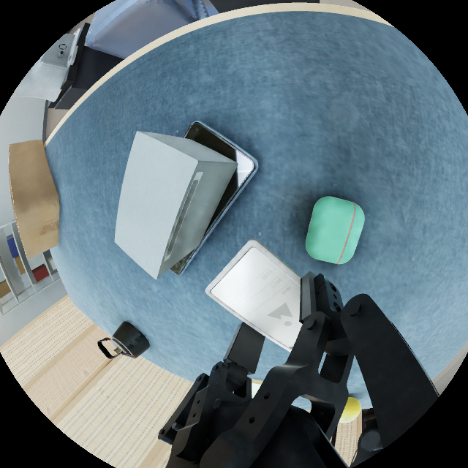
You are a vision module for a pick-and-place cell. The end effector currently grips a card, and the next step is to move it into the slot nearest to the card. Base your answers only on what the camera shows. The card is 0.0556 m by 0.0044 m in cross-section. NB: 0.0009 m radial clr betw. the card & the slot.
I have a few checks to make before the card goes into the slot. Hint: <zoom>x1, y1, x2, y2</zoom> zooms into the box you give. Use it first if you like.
<zoom>110, 120, 350, 360</zoom>
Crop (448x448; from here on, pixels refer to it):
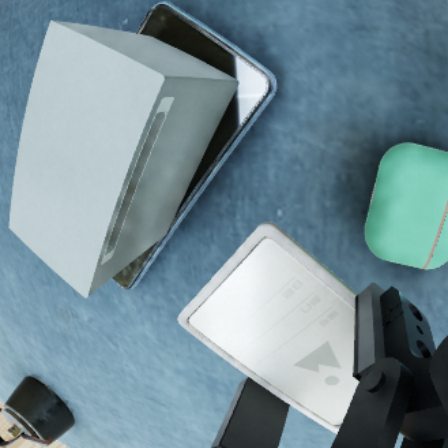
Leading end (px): (214, 275)
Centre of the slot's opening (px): (130, 190)
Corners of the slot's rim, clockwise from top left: (156, 112), (167, 110), (114, 249), (104, 256)
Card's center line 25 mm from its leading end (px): (271, 320)
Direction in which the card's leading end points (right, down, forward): [-0.77, -0.64, 0.02]
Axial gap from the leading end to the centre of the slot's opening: 37.4 mm
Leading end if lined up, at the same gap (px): (225, 256)
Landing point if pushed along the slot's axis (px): (127, 214)

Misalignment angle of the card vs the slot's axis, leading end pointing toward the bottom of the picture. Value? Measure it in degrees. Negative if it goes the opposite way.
-5

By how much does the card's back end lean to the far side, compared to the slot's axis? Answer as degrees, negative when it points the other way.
6

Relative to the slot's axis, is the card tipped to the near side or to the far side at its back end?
Far side

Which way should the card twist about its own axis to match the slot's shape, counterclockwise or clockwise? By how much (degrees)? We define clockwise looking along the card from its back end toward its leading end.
1° counterclockwise

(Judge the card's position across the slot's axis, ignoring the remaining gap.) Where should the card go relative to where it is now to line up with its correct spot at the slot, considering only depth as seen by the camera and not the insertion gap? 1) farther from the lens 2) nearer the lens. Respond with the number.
2
